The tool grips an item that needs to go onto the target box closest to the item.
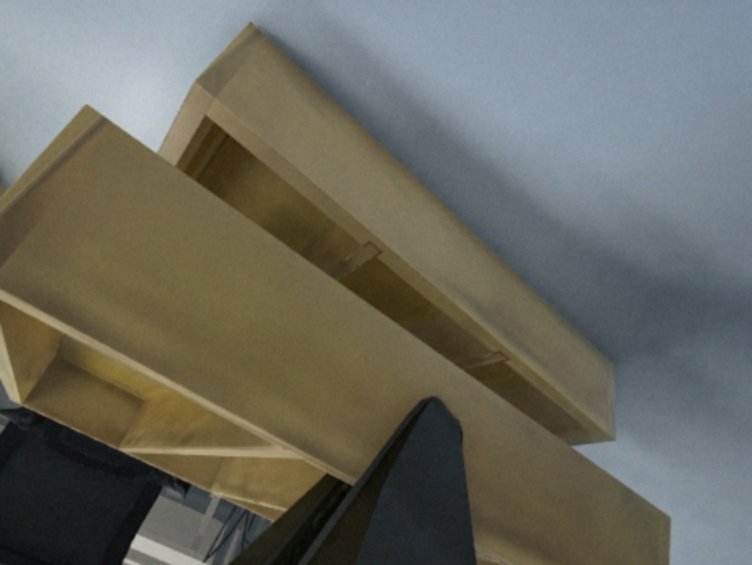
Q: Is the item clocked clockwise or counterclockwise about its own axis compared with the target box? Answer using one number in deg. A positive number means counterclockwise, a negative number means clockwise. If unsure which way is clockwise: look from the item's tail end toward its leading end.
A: 1.2
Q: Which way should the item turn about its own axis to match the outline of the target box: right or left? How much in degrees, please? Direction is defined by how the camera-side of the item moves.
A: 1.2° right
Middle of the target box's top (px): [273, 380]
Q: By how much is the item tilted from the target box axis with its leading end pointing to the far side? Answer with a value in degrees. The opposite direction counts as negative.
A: -8.0
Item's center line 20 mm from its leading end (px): [250, 442]
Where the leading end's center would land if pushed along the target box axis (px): [284, 366]
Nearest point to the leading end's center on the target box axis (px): [257, 417]
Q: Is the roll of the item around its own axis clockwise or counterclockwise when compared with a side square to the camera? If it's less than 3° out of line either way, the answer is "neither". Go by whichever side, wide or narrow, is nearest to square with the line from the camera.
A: Clockwise
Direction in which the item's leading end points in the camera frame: [0.36, -0.83, 0.43]
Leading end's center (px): [267, 404]
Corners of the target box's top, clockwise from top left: [193, 79], [617, 441], [300, 480], [58, 342]
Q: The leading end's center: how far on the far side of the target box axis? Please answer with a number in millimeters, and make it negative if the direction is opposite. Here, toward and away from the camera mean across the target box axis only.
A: -21
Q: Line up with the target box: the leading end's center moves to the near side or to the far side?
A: Far side
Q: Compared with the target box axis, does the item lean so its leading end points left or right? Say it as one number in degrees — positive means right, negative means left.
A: 0.6
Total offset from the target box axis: 21 mm
